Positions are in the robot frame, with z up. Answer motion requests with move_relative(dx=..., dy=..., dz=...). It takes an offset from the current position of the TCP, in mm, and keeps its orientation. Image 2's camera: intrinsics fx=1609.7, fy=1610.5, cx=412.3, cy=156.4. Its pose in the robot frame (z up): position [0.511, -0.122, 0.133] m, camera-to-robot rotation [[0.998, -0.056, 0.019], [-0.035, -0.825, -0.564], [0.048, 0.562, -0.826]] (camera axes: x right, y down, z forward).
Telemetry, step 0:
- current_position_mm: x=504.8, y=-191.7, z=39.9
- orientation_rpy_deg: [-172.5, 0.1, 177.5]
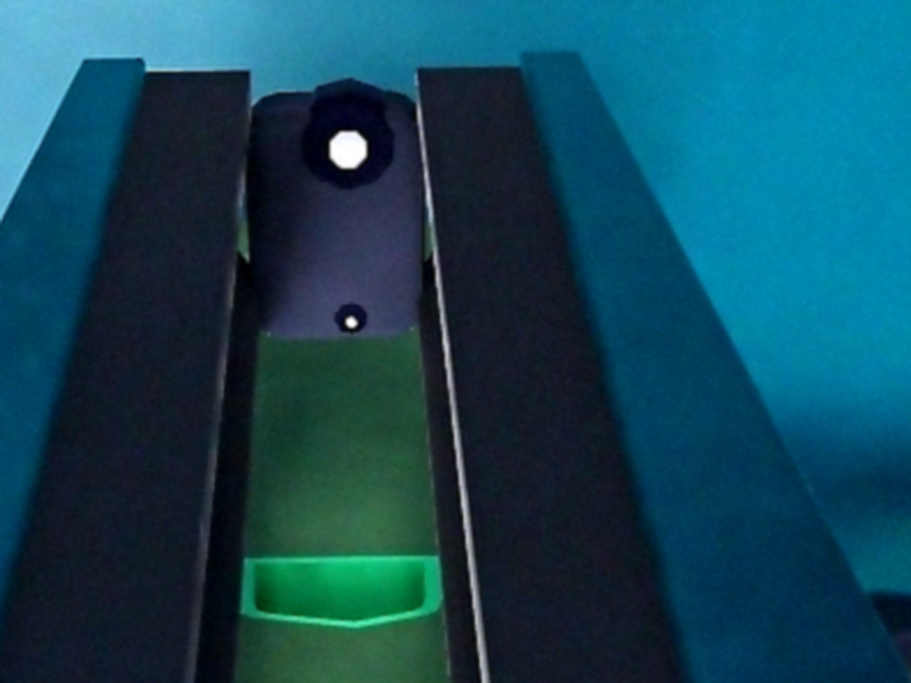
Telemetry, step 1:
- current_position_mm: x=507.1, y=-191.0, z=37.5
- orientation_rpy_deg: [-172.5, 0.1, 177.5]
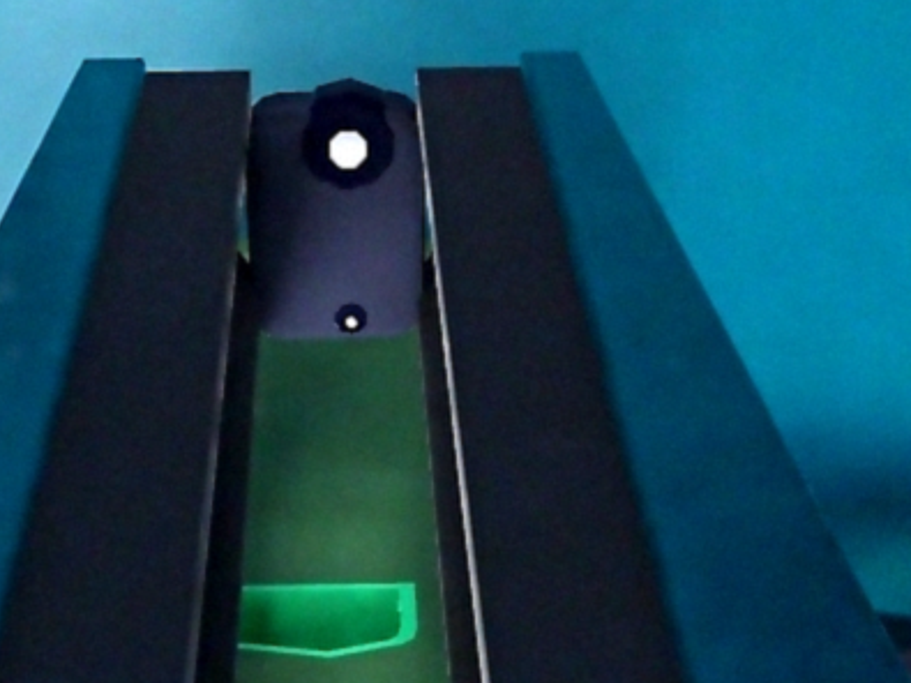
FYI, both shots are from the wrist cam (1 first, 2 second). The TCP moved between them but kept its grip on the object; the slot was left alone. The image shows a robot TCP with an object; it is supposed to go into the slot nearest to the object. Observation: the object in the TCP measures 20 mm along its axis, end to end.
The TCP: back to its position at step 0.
move_relative(dx=-2.3, dy=-0.7, dz=2.4)
